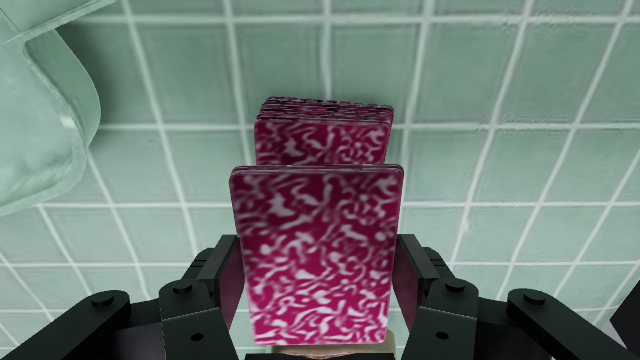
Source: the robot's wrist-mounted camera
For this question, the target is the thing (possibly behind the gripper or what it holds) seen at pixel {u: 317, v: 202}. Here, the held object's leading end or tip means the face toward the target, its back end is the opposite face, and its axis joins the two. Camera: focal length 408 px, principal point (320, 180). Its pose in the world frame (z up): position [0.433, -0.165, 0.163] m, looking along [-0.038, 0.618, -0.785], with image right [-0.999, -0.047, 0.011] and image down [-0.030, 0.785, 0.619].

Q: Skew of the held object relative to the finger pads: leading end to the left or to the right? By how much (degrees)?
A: Can't tell exactly from this view: somewhere between 26° left and 9° right. I'd look again from closer, or from another side.

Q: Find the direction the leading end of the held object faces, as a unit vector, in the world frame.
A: [-0.01, 0.11, -0.99]

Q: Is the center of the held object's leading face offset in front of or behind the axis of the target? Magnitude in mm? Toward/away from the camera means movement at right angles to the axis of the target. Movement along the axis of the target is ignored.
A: 7.4 mm in front

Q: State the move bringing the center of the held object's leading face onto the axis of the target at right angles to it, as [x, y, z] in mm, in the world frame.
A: [-0.2, 7.4, 0.0]

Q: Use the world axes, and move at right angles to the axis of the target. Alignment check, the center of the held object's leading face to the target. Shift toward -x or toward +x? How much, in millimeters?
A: 0.2 mm -x

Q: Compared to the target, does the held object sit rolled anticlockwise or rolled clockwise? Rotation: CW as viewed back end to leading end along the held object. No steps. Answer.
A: Anticlockwise

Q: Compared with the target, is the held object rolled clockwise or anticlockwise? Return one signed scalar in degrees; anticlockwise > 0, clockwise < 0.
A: 3

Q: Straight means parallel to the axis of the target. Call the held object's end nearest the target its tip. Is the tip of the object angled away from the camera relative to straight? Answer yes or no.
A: yes

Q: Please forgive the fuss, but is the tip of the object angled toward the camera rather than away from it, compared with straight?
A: No

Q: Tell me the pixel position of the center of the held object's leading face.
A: (318, 265)

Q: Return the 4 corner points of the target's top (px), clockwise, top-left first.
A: (252, 119), (391, 124), (366, 264), (261, 261)

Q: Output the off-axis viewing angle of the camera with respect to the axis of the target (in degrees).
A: 41

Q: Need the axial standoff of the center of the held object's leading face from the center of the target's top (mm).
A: 44.9

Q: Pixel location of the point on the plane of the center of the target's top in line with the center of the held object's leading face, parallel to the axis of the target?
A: (318, 190)
